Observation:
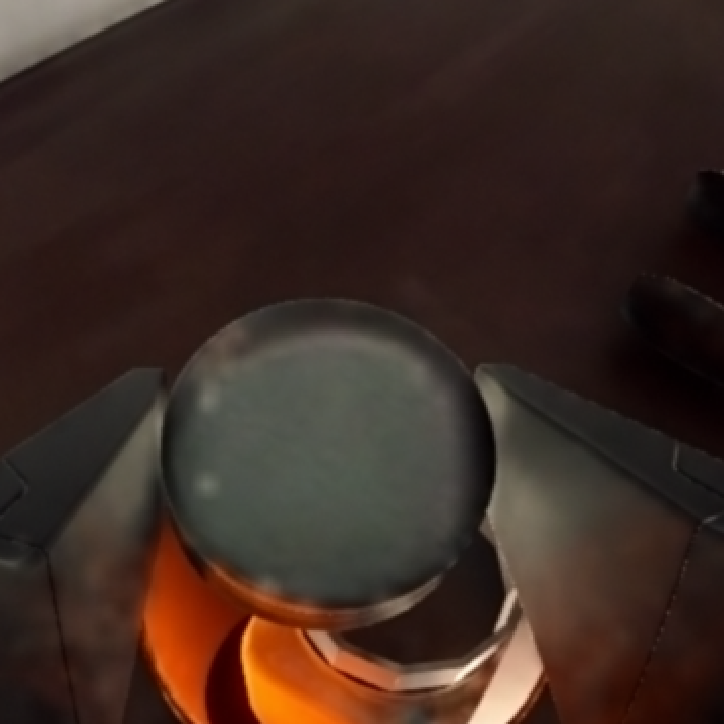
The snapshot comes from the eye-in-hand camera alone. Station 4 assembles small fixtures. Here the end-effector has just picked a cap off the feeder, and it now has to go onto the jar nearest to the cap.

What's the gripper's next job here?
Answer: Swing the cap's top 3° left and 8° farther from the camera, pivoting on its bottom. Shift the cap 15.8 mm right. Then push it straight on.

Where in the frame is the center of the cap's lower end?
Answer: (322, 477)

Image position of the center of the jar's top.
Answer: (415, 560)

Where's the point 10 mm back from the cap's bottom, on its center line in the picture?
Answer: (329, 447)

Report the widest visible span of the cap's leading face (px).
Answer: 311

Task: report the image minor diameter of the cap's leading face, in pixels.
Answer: 287

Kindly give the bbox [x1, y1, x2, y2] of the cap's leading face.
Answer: [164, 342, 474, 632]

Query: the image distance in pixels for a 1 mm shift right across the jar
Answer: 6.6

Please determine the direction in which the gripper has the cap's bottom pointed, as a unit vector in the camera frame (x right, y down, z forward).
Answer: [0.00, 0.56, 0.83]

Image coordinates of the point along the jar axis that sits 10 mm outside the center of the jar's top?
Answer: (427, 531)

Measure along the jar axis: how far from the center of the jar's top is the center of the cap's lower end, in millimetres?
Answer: 16.1 mm

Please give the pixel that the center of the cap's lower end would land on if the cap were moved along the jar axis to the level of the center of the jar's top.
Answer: (313, 530)

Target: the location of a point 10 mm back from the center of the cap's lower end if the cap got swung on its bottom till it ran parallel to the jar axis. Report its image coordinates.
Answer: (327, 437)
